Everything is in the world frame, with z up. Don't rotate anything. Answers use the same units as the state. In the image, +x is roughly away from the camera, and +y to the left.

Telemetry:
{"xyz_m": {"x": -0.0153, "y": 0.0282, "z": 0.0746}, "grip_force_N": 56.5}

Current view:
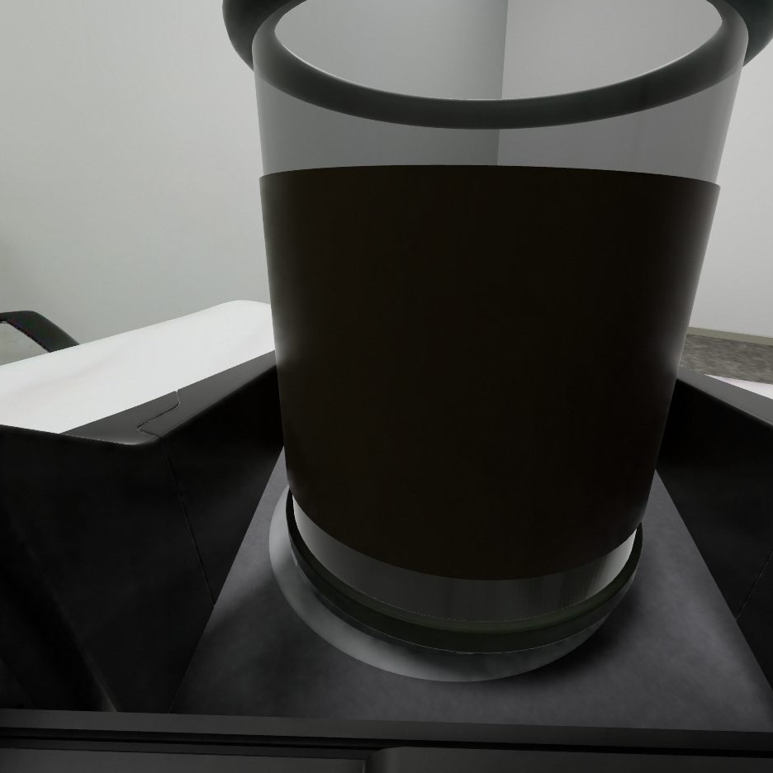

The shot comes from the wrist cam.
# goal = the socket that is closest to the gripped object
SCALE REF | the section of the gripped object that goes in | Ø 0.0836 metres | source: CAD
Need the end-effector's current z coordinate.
0.0746 m
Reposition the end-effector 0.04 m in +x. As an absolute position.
{"x": 0.0247, "y": 0.0282, "z": 0.0746}
